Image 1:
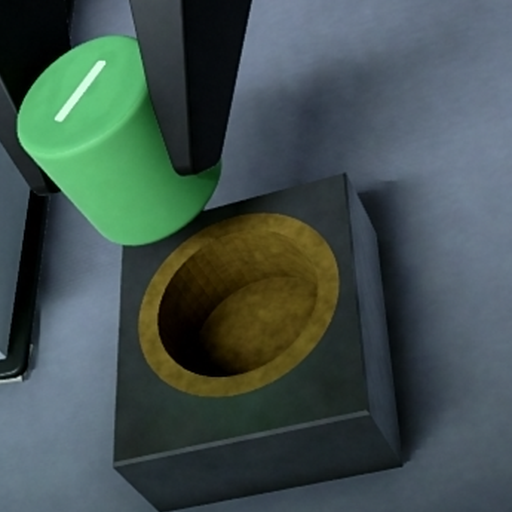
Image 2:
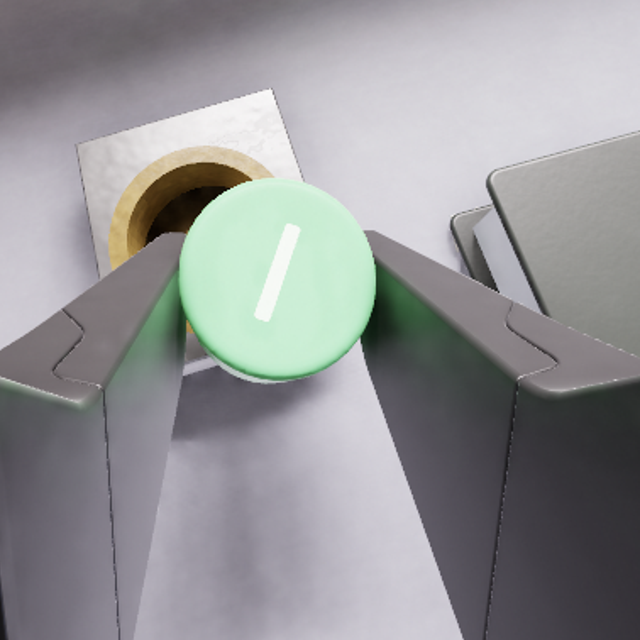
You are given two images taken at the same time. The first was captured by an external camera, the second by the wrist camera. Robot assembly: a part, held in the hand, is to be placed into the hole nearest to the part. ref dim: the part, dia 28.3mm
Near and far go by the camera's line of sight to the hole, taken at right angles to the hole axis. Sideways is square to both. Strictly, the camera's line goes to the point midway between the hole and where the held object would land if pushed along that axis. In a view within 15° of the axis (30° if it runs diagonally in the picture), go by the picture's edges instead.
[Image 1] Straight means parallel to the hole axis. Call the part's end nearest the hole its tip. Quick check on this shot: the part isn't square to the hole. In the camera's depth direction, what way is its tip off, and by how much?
Toward the camera, 5°

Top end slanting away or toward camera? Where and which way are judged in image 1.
away

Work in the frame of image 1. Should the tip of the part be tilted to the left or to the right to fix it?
The tip should be tilted to the left.

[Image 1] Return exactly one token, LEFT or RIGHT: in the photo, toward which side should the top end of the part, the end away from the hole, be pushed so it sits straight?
RIGHT

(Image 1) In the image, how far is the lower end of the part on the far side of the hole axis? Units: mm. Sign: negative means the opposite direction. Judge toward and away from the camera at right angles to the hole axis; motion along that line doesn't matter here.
21.5

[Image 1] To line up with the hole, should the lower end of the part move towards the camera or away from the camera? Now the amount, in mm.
towards, 21.5 mm
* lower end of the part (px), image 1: (159, 188)
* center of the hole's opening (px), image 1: (236, 300)
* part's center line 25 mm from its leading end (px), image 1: (91, 103)
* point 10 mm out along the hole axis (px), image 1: (216, 272)
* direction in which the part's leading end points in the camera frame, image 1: [0.46, 0.57, 0.68]
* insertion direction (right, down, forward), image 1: [0.38, 0.56, 0.74]
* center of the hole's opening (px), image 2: (201, 233)
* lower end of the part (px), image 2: (266, 298)
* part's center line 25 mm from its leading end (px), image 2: (276, 275)
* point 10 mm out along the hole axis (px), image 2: (194, 220)
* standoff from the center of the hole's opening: 15.1 mm
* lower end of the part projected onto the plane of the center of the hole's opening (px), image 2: (269, 309)
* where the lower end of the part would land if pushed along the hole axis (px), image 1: (190, 232)
